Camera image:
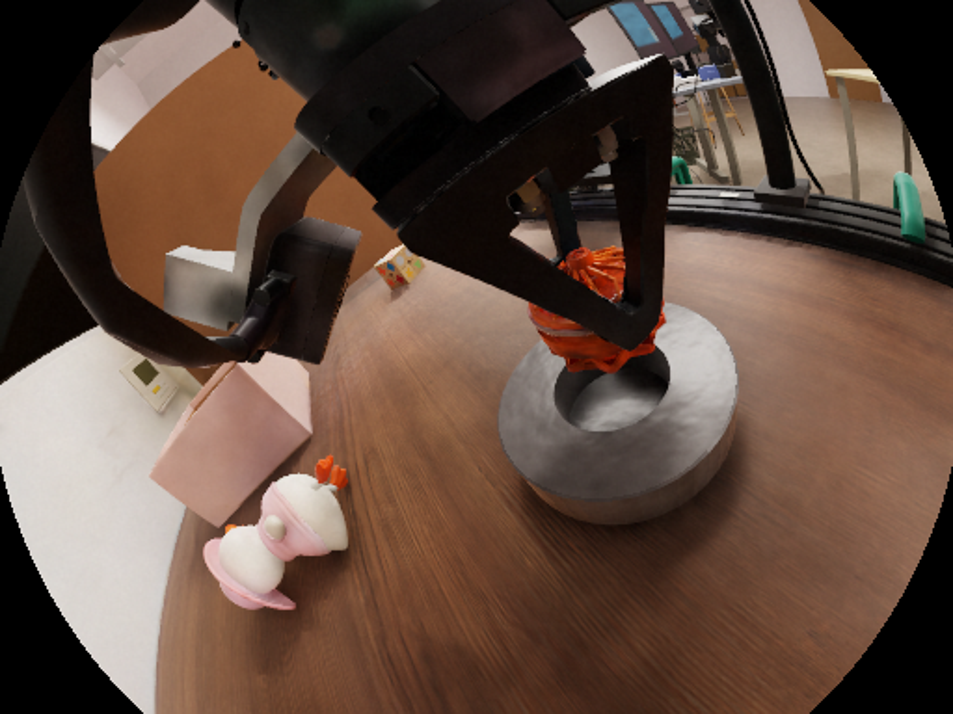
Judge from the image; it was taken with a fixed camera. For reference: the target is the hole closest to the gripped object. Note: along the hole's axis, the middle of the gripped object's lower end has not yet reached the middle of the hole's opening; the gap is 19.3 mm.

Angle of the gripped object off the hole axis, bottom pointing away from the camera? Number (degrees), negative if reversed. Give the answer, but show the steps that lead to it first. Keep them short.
If it were straight, the gripped object would be seen about 52° from end-on
It's seen about 53° from end-on
Its top leans 53 - 52 = 1° further from the camera, so its bottom points nearer to the camera
So: -1
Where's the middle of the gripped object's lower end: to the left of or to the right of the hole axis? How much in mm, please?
Right, 5.8 mm
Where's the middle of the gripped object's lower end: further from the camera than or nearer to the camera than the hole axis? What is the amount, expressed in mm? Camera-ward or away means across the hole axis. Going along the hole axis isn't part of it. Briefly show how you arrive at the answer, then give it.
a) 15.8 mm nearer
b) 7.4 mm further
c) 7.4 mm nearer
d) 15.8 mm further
Bottom at (607, 330), hole at (610, 379)
Gap along the axis ≈ 19.3 mm
Pushed straight in, it lands at (618, 363)
Its miss has a component of 11.9 px further from the camera
Scale that way ≈ 1.61 px/mm
Offset = 11.9 / 1.61 = 7.4 mm
So: b
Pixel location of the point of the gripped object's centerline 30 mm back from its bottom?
(583, 268)
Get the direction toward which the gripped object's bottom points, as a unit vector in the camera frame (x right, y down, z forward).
[0.48, 0.71, 0.52]
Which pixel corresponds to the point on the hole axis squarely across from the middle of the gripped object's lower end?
(597, 347)
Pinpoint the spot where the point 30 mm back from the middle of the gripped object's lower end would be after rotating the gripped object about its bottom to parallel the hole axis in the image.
(582, 269)
